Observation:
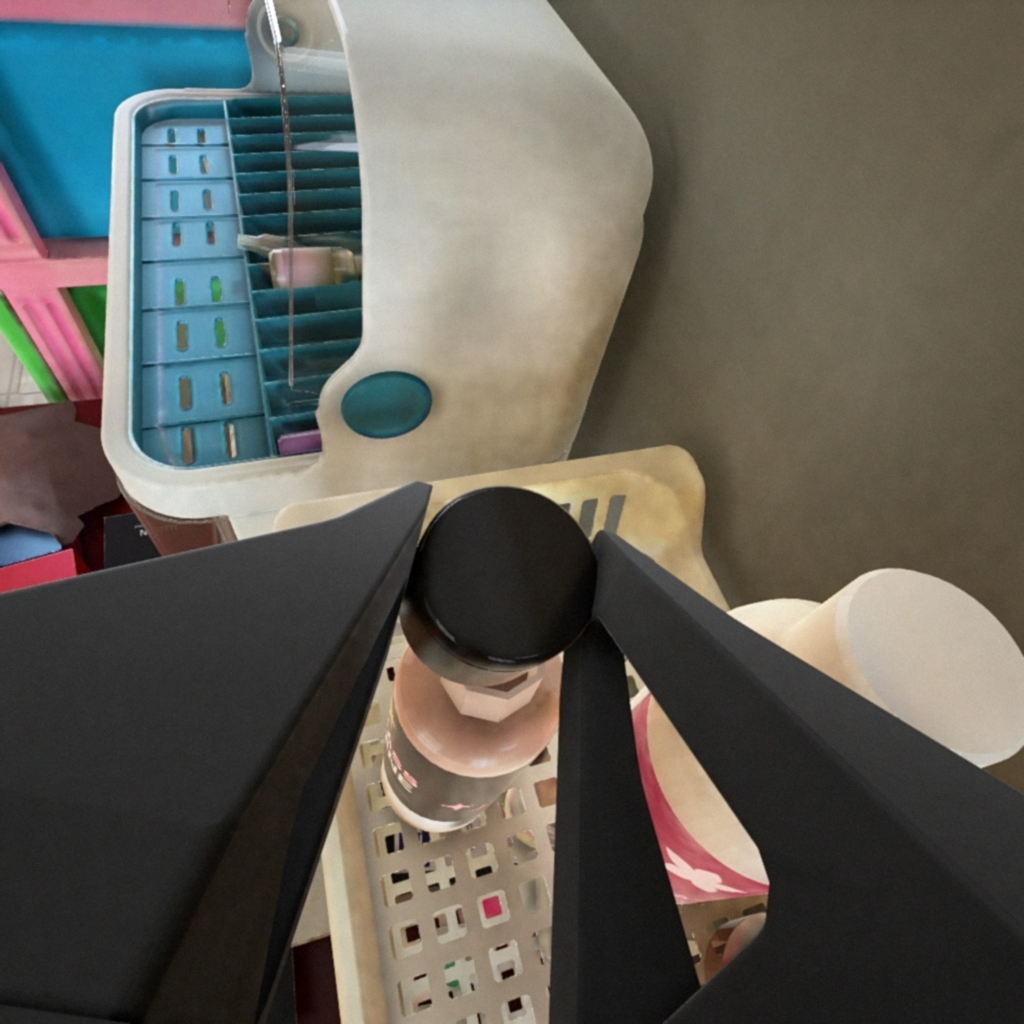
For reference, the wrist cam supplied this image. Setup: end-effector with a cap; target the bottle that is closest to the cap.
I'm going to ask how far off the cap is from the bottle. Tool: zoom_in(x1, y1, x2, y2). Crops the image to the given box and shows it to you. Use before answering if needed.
zoom_in(330, 460, 640, 770)
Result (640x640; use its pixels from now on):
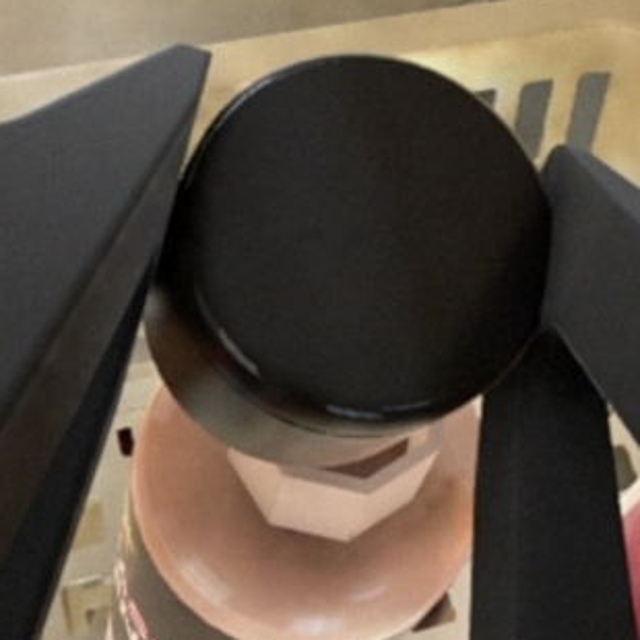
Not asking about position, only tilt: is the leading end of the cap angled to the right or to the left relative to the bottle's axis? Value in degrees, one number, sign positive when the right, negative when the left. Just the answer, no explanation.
-7
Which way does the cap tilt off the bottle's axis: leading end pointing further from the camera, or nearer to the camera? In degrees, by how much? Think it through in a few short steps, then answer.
Leading end at [308, 298]
10 mm back along its center line: [333, 264]
If it were straight, that would be at [322, 239]
The difference has a component of 19.2 px nearer to the camera
At about 12.1 px/mm, that's 19.2 / 12.1 = 1.6 mm
Its top leans asin(1.6 / 10) = 9° that way, so its leading end points further from the camera
=> Further, 9°
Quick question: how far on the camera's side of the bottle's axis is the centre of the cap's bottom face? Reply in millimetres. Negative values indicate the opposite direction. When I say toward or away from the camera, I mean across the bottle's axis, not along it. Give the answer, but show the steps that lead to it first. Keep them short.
Leading end at [308, 298], bottle at [346, 386]
Gap along the axis ≈ 26.6 mm
Pushed straight on, it lands at [280, 416]
Its miss has a component of 48.0 px nearer to the camera
Scale that way ≈ 9.73 px/mm
Offset = 48.0 / 9.73 = 4.9 mm
=> +4.9
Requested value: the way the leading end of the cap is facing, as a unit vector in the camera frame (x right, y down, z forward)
[-0.23, 0.38, 0.90]
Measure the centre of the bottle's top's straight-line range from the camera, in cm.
13.2 cm
